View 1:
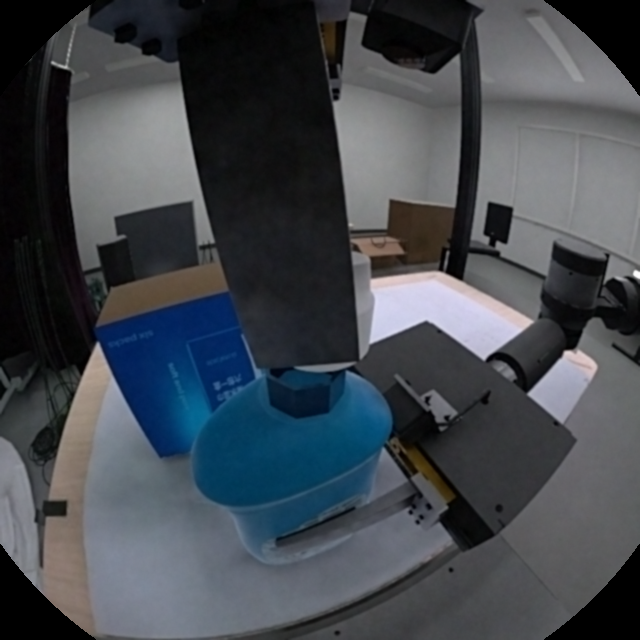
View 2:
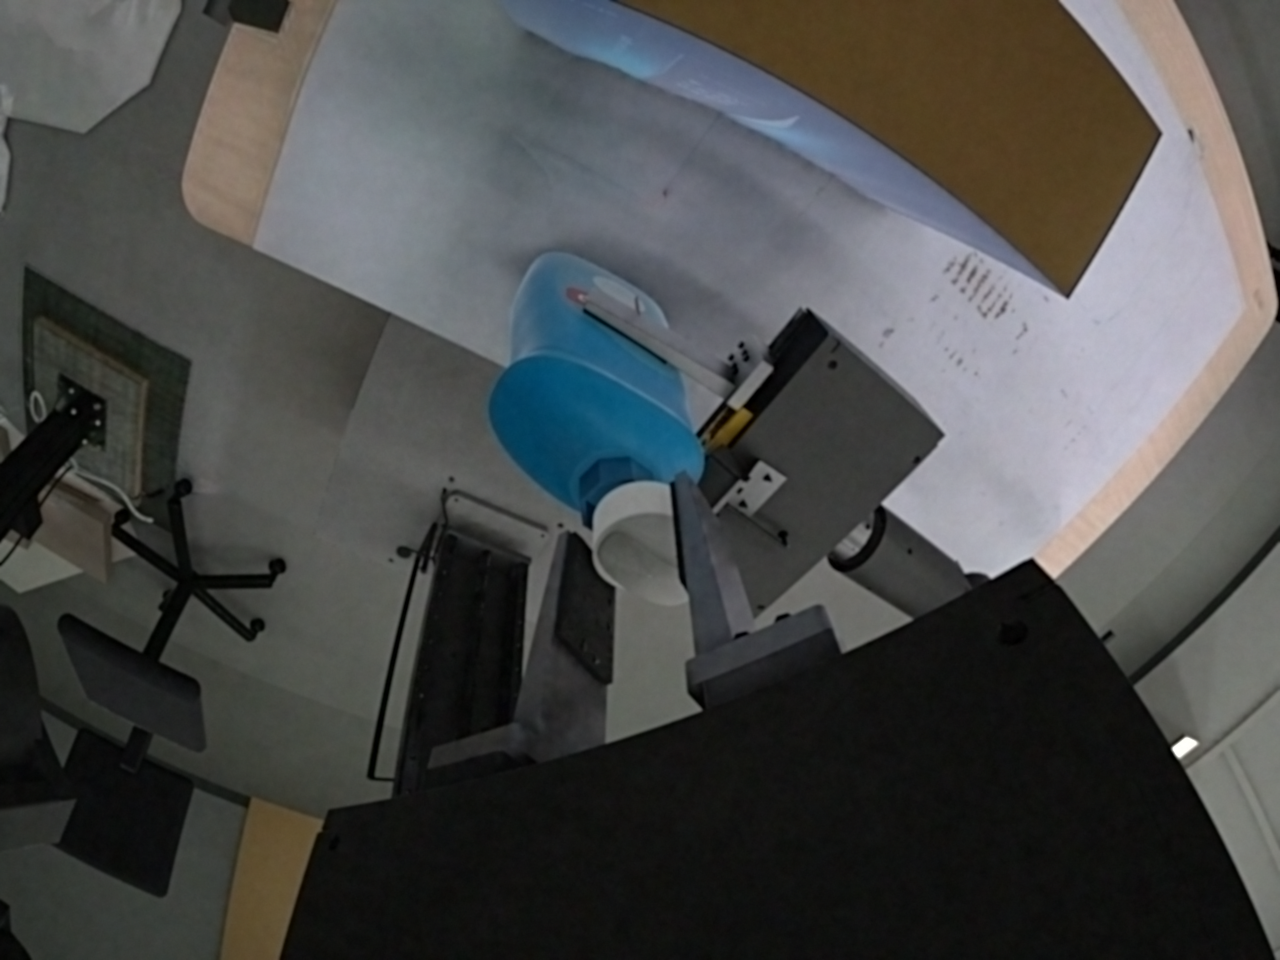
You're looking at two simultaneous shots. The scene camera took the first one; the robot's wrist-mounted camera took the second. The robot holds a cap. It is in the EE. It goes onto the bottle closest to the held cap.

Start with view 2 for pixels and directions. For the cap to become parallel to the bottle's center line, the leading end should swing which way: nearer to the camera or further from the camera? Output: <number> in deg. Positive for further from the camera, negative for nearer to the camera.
-1

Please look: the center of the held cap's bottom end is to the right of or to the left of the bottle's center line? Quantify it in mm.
right, 7.3 mm

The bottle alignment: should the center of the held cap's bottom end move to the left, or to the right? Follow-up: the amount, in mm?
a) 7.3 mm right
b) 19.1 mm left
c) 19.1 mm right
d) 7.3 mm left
d

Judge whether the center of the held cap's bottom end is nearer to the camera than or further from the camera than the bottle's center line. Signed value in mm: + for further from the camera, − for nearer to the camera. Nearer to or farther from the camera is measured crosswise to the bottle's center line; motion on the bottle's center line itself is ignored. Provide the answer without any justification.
1.7

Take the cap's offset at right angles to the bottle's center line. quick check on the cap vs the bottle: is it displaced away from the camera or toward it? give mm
away from the camera, 1.7 mm
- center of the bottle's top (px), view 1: [303, 360]
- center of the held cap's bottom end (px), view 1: [320, 339]
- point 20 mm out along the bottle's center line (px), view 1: [302, 302]
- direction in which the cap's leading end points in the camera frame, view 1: [0.01, 0.87, 0.49]
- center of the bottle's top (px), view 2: [618, 510]
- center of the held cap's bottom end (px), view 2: [642, 521]
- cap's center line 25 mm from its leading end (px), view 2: [649, 577]
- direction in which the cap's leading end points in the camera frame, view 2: [-0.08, -0.60, 0.80]
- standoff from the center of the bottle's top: 4.3 mm
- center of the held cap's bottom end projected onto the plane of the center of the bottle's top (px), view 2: [641, 512]
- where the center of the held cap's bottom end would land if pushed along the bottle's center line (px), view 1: [319, 350]
